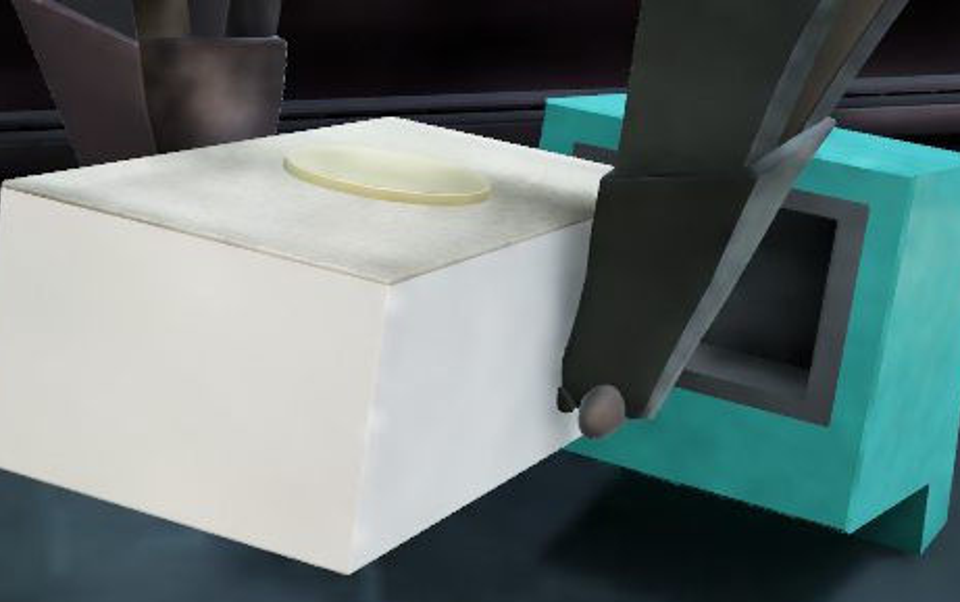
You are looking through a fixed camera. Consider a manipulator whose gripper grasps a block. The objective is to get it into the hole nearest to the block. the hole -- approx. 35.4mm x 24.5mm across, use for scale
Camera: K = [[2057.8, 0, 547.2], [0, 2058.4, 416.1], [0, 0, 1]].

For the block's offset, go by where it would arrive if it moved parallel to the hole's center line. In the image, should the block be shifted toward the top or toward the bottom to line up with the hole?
Toward the bottom
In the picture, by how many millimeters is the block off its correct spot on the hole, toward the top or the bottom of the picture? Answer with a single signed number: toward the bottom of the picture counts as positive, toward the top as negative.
-8.1 mm
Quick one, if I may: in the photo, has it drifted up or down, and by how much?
Up, 8.1 mm
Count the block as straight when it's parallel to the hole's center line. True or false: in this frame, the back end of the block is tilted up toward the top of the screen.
False
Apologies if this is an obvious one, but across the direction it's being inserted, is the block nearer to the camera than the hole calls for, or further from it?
nearer
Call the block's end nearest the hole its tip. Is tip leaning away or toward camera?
away
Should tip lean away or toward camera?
toward
